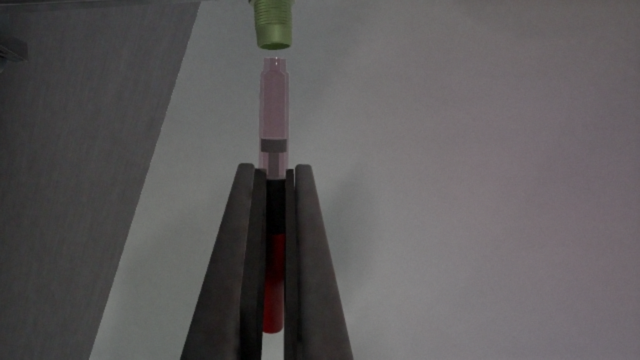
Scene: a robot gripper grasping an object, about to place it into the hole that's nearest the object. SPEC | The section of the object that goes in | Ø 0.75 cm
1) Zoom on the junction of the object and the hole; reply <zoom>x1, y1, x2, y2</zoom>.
<zoom>220, 0, 400, 180</zoom>
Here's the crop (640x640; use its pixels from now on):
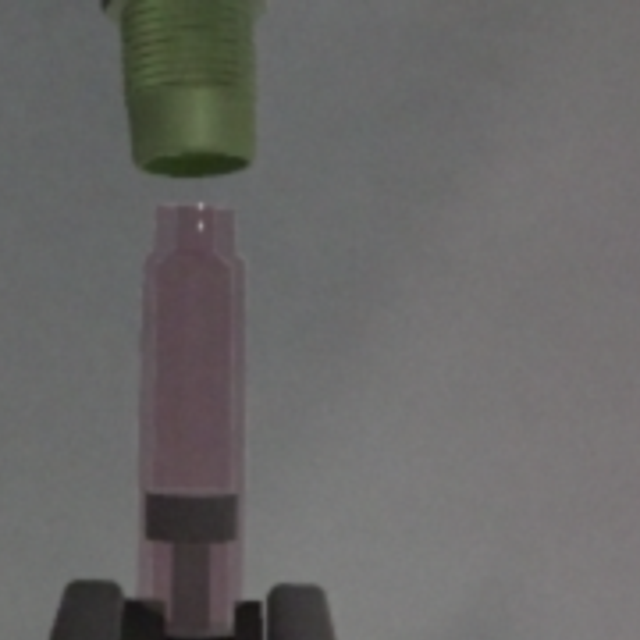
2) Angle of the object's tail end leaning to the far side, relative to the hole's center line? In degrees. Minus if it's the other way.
8
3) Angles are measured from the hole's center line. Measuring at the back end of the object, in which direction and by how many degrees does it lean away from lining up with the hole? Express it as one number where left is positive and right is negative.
+4°
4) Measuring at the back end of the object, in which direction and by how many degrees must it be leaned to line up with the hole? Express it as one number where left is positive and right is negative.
-4°
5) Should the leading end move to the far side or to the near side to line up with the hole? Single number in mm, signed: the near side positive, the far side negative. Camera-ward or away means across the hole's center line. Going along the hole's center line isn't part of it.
3.0
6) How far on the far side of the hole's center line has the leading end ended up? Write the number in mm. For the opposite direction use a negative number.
3.0
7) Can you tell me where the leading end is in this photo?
[195, 206]
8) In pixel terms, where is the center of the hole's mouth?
[195, 165]
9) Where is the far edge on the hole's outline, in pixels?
[196, 176]
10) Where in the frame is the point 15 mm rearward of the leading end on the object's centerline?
[193, 424]
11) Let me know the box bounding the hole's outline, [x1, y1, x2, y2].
[142, 153, 248, 176]
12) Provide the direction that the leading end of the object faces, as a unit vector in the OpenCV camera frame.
[0.03, -0.98, -0.17]
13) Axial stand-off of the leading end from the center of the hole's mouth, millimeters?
2.1 mm
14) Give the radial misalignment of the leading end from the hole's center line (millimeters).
3.0
